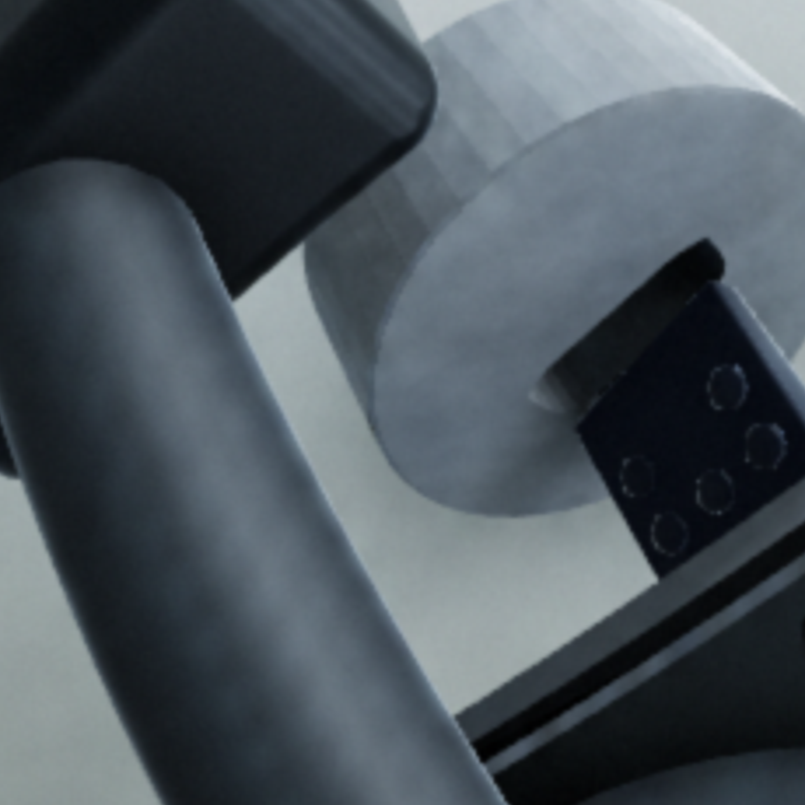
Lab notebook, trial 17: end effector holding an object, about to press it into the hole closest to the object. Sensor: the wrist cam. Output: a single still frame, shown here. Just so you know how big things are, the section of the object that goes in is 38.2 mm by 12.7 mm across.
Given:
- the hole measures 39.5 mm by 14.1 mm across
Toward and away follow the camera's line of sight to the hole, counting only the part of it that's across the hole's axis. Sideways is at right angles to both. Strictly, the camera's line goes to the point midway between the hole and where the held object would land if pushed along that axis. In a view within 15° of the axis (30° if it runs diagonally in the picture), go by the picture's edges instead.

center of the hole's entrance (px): (630, 330)
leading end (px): (653, 356)
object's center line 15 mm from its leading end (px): (698, 428)
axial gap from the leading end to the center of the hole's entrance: 4.9 mm
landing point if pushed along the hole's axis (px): (639, 337)
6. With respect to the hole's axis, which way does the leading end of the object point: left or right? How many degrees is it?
6 degrees right
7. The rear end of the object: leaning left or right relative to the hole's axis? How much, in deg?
6 degrees left
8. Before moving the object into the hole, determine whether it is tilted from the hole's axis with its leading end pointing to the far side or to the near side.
near side
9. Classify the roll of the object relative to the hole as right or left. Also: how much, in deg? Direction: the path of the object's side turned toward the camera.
23 degrees left
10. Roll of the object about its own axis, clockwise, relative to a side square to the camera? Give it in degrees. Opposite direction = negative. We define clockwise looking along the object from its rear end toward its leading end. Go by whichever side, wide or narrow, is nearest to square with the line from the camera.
-33
